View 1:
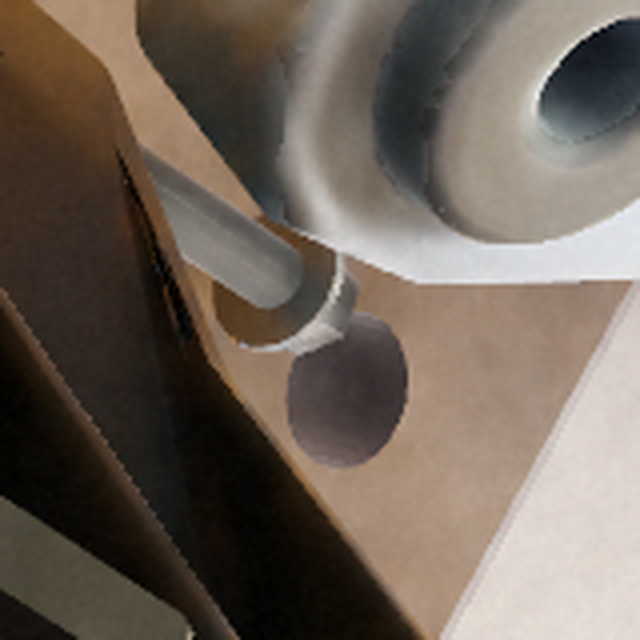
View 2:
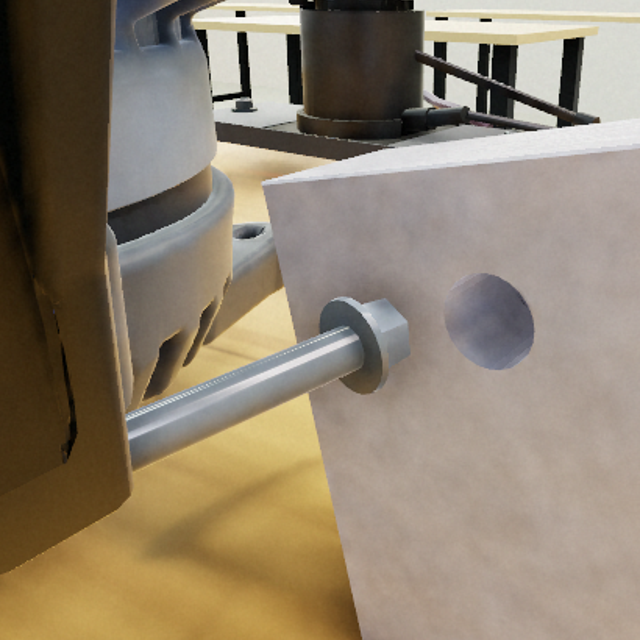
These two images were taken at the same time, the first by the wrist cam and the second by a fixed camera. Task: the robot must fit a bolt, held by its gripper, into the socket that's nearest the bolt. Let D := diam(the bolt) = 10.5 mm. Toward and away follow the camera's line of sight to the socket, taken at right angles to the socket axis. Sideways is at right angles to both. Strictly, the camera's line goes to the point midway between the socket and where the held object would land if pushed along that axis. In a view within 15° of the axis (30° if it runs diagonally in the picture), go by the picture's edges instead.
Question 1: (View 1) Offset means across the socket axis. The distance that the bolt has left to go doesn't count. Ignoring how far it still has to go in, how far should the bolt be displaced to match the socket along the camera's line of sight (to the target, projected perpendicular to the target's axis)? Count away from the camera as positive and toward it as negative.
+4.1 mm

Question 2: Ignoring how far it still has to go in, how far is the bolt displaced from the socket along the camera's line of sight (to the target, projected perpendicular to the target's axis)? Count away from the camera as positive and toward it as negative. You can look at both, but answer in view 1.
-4.1 mm

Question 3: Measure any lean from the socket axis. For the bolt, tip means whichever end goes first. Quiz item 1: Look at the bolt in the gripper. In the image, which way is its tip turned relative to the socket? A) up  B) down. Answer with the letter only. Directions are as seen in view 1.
B

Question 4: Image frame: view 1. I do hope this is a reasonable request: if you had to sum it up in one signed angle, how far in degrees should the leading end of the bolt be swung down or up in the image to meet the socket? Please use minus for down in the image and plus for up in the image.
+11.8°

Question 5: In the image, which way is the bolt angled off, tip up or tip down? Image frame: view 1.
Tip down

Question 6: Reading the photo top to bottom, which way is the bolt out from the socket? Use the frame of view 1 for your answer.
Toward the top

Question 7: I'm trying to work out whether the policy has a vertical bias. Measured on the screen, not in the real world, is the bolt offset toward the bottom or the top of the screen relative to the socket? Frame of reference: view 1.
Top

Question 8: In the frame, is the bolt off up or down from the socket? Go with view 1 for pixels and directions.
up

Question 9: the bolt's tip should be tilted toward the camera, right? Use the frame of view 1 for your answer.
yes
